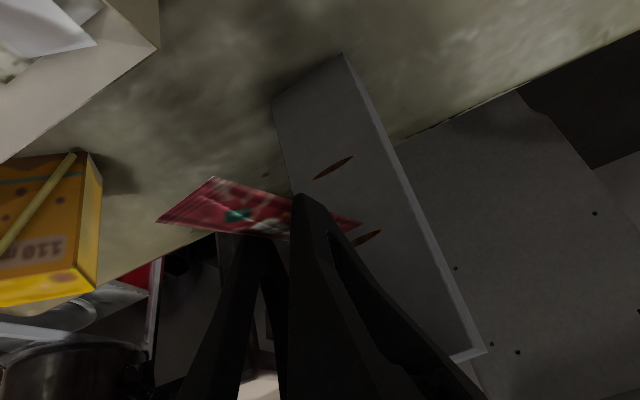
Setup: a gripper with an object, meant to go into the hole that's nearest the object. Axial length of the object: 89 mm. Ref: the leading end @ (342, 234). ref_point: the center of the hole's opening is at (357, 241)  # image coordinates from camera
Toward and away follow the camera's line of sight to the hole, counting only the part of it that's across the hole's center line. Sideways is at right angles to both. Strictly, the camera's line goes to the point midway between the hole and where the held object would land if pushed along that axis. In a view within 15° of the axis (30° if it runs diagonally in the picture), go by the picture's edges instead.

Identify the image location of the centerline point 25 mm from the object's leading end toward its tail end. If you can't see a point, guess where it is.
(312, 228)
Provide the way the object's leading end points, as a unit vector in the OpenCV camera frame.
[0.51, 0.18, 0.84]
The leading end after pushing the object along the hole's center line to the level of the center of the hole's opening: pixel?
(352, 241)
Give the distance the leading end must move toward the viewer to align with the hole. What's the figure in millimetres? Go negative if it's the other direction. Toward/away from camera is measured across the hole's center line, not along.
2.5
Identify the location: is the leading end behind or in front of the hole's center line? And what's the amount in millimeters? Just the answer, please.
behind, 2.5 mm
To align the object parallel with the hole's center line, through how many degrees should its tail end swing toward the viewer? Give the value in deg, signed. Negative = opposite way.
-6
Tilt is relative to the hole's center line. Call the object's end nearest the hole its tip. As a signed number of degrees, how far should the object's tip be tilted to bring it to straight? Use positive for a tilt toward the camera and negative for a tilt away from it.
+6°
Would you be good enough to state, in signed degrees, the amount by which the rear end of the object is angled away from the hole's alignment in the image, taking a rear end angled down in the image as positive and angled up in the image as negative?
+9°
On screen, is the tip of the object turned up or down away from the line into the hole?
up
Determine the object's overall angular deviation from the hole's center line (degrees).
11 degrees
